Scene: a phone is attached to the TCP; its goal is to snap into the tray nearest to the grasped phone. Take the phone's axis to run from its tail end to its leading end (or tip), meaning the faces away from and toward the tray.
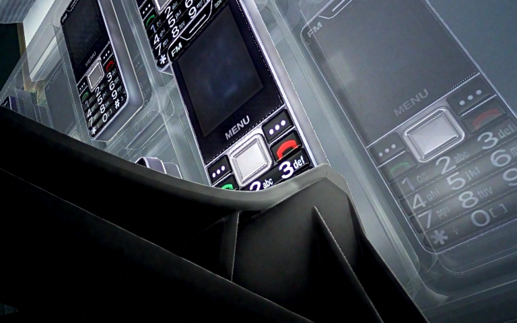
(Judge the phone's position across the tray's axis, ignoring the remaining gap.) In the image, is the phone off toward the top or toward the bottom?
Top
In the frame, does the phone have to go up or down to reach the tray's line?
It has to go down in the frame.
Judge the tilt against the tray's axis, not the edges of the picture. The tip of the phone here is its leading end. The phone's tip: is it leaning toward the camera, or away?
toward
